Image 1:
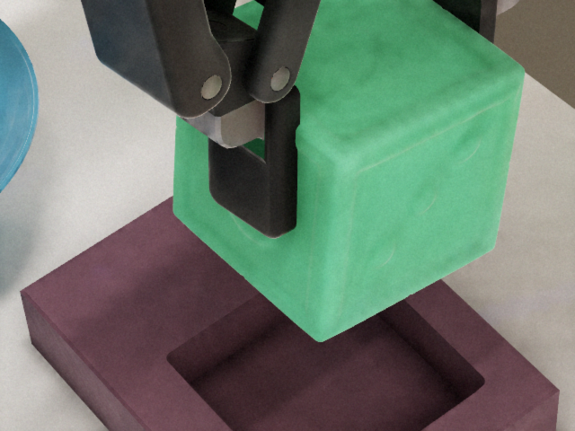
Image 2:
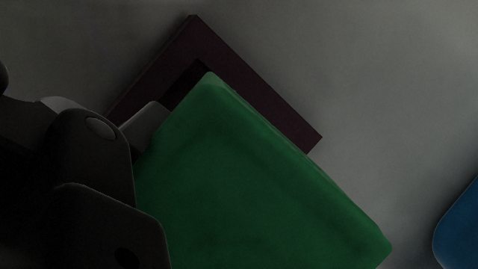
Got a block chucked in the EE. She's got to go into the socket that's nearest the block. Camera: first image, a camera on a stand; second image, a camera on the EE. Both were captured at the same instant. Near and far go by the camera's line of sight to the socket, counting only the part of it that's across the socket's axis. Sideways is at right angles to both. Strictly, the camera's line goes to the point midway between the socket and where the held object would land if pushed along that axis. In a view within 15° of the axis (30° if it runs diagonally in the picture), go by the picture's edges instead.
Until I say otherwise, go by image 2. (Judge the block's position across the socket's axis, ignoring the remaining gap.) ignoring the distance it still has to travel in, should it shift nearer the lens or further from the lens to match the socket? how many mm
further from the lens, 4 mm
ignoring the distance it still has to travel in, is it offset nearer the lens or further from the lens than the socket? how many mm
nearer the lens, 4 mm
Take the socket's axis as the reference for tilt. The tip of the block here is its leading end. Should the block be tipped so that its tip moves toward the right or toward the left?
Its tip should move toward the left.
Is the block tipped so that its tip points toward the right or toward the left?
Its tip points toward the right.
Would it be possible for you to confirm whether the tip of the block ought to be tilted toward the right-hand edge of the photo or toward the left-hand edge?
It ought to be tilted toward the left-hand edge.
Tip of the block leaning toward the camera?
No
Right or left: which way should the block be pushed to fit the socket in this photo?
It should be pushed to the right.
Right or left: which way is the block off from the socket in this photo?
It's off to the left.
